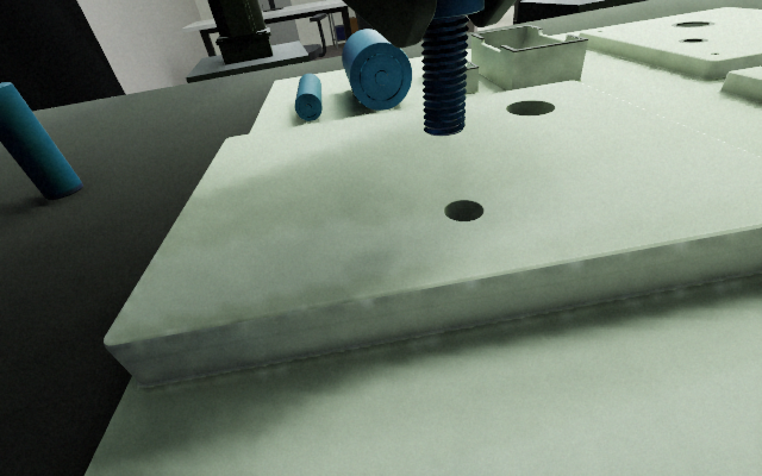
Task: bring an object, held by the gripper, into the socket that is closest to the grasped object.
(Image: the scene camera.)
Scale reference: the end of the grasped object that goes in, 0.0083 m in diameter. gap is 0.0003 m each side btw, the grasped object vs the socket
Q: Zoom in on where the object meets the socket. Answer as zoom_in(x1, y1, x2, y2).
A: zoom_in(290, 0, 650, 360)
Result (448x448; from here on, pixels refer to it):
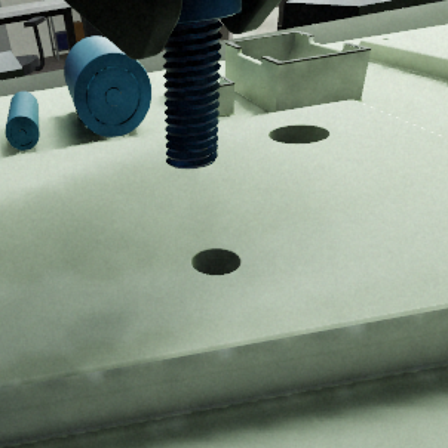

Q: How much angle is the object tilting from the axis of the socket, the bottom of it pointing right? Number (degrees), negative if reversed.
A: -1

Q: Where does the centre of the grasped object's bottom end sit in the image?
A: [191, 160]

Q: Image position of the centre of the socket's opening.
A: [215, 261]

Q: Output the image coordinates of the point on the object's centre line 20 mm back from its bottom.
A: [191, 18]

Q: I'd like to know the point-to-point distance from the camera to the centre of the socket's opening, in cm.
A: 8.7 cm

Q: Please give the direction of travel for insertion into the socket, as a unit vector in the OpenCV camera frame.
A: [0.12, 0.79, 0.60]

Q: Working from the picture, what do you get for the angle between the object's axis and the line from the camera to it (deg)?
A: 70 degrees

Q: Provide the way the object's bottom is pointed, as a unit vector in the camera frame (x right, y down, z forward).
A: [0.10, 0.80, 0.59]

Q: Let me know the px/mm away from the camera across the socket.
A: 2.9

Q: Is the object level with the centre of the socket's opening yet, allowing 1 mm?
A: no

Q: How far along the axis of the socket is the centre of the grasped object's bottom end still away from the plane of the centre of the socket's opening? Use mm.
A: 20.1 mm

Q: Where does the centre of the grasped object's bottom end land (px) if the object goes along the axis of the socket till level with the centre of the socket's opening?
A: [193, 263]

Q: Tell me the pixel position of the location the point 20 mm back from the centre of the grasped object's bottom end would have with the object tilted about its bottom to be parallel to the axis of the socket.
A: [189, 19]
